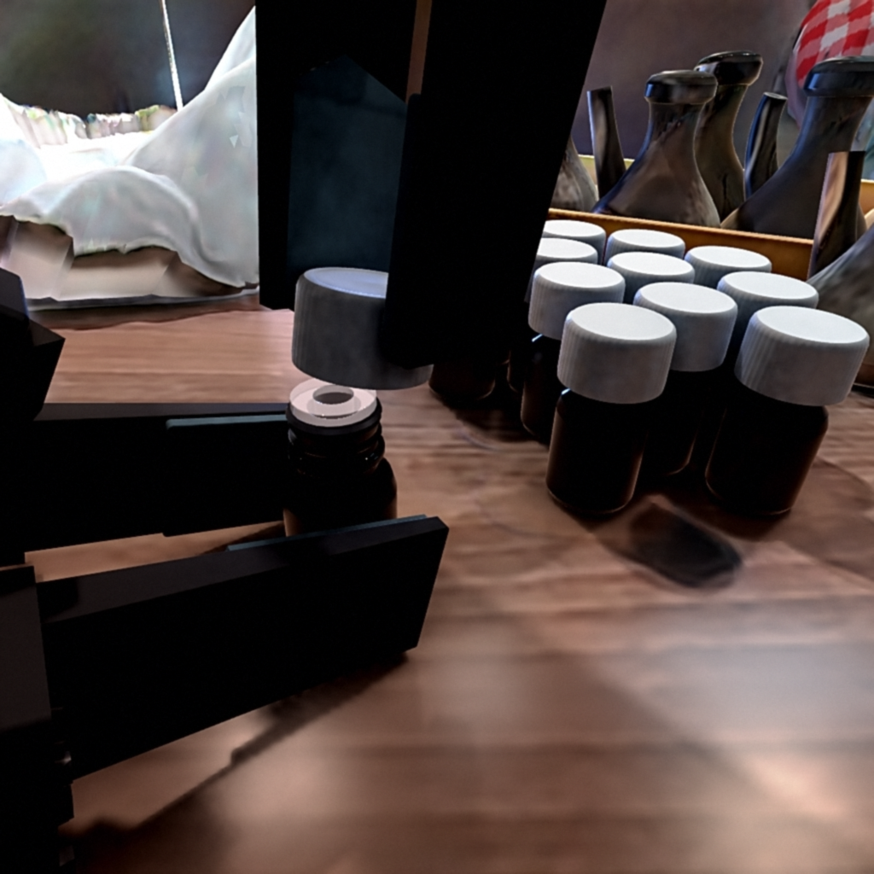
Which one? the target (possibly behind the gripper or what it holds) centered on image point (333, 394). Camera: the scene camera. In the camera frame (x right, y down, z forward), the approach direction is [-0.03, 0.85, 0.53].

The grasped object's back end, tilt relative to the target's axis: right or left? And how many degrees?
right, 8°
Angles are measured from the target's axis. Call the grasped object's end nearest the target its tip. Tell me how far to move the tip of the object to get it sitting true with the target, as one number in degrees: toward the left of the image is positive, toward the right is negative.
-8°
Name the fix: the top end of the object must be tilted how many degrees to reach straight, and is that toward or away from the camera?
7 degrees toward the camera
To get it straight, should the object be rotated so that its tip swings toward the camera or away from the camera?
Away from the camera
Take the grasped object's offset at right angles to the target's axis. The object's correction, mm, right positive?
-6 mm
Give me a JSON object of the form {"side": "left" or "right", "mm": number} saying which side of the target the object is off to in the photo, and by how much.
{"side": "right", "mm": 6}
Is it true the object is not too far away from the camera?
No
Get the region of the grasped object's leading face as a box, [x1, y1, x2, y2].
[291, 342, 431, 390]
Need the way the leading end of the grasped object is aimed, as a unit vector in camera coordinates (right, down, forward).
[-0.15, 0.90, 0.41]
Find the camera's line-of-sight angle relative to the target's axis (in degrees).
62°
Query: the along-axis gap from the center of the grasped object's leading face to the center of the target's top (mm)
6 mm
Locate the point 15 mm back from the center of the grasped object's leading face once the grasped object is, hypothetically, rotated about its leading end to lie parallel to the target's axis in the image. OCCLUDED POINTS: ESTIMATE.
[359, 289]
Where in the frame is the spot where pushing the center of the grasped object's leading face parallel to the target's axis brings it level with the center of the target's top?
[363, 390]
